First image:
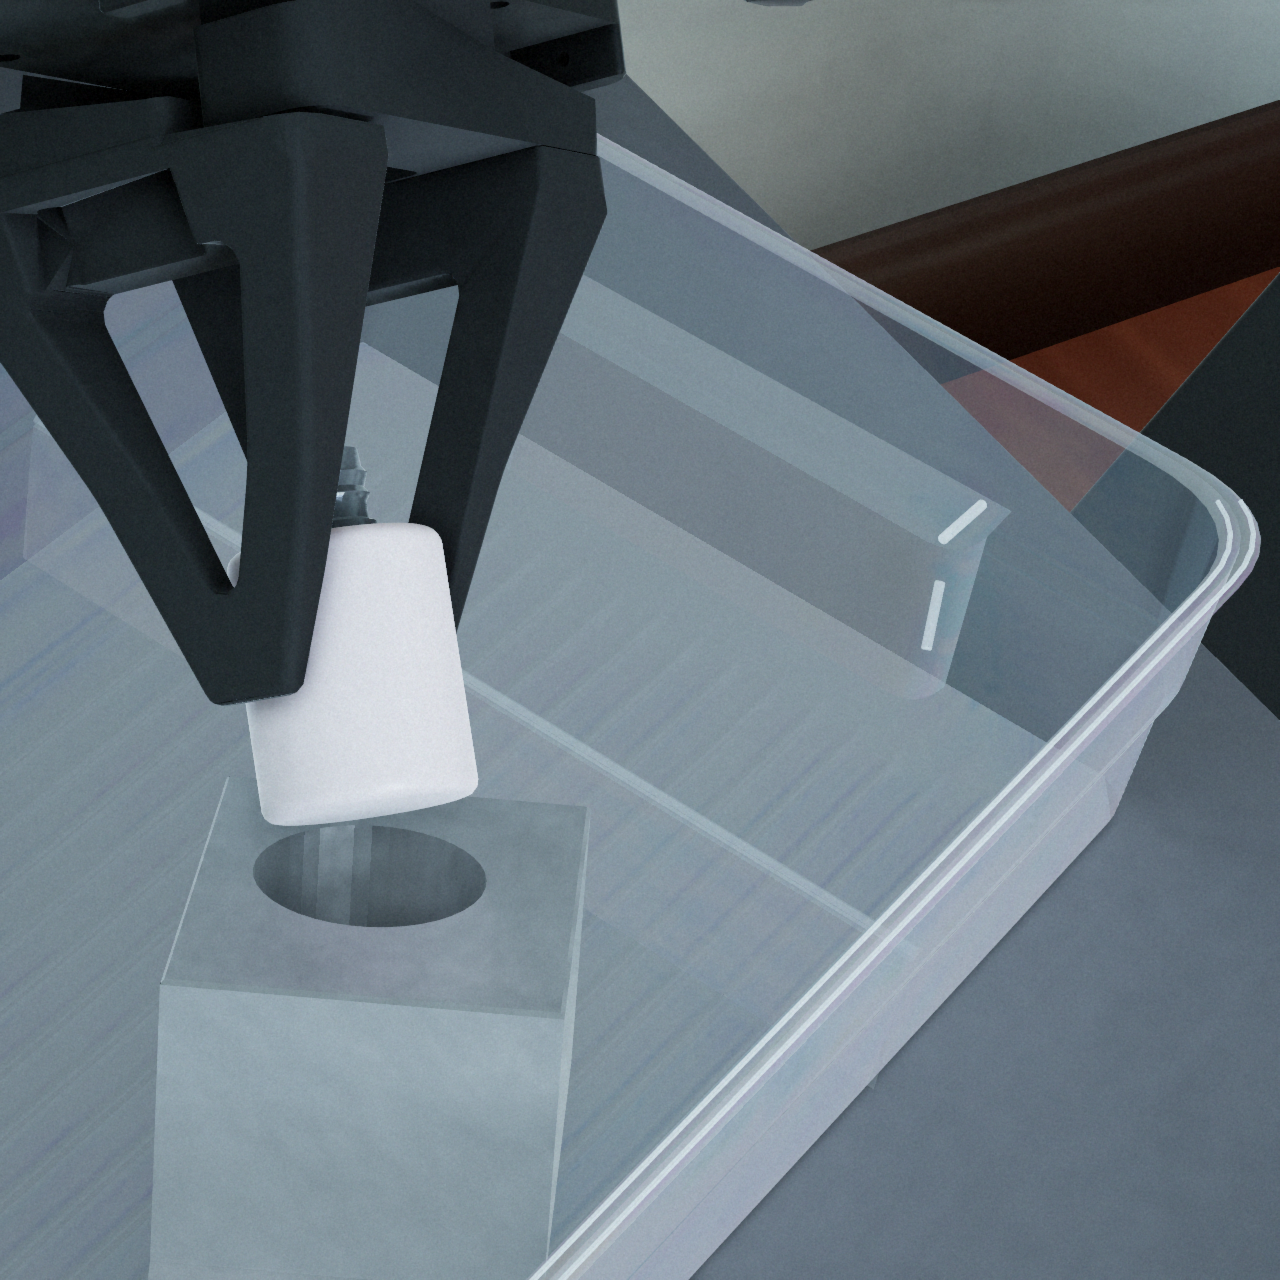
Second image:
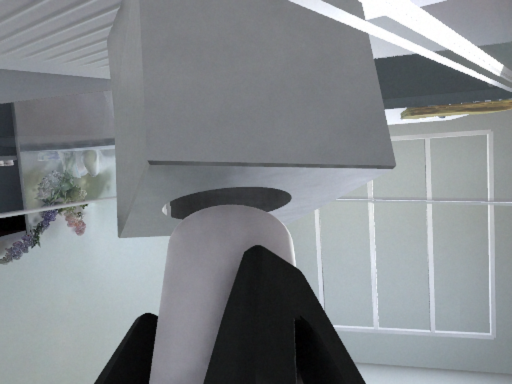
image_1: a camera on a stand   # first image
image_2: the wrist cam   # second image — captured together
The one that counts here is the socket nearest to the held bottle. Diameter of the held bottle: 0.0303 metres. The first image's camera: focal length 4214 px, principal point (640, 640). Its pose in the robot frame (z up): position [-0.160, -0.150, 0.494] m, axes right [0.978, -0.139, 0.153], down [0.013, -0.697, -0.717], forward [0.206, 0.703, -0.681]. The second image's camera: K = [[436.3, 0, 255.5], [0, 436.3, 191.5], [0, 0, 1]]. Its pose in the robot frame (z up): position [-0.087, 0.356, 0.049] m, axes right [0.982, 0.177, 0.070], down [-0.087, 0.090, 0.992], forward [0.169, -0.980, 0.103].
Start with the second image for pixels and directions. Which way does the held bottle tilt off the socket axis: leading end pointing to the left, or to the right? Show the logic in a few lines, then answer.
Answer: Leading end at (231, 244)
10 mm back along its center line: (231, 278)
If it were straight, that would be at (235, 285)
The difference has a component of 3.2 px to the left
At about 4.25 px/mm, that's 3.2 / 4.25 = 0.8 mm
Its rear end leans asin(0.8 / 10) = 5° that way, so its leading end points to the right
Final answer: Right
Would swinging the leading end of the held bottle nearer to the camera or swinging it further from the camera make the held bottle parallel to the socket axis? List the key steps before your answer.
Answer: If it were straight, the held bottle would be seen about 81° from end-on
It's seen about 50° from end-on
Its rear end leans 81 - 50 = 31° nearer to the camera, so its leading end points further from the camera
Final answer: Nearer
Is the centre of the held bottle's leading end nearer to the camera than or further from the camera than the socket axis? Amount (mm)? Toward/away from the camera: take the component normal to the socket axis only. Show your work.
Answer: The second image: leading end at (231, 244), socket at (227, 205)
The first image: leading end at (372, 809), socket at (369, 874)
Let g be the gap along the axis, d the offset away from the second image's camera, and s the offset to the right in the second image
s ≈ -0.2 mm
In the second image it looks 9.6 mm out along the axis: 0.97 g + 0.24 d = 9.6
In the first image it looks 9.1 mm out along the axis: 0.9 g - 0.42 d + 0.11 s = 9.1
Solving: g = 10.0 mm, d = -0.3 mm
Final answer: Nearer, 0.3 mm
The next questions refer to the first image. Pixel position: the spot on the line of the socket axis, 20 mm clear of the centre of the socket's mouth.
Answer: (377, 744)
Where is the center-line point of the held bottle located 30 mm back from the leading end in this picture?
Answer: (340, 597)
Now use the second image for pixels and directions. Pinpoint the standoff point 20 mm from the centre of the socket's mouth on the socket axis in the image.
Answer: (235, 285)
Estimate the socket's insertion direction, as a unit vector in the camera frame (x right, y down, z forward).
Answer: [-0.11, -0.96, 0.27]
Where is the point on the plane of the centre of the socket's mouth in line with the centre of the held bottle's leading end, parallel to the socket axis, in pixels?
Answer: (227, 205)
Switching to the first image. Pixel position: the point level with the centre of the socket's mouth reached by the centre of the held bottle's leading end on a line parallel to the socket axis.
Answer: (368, 874)
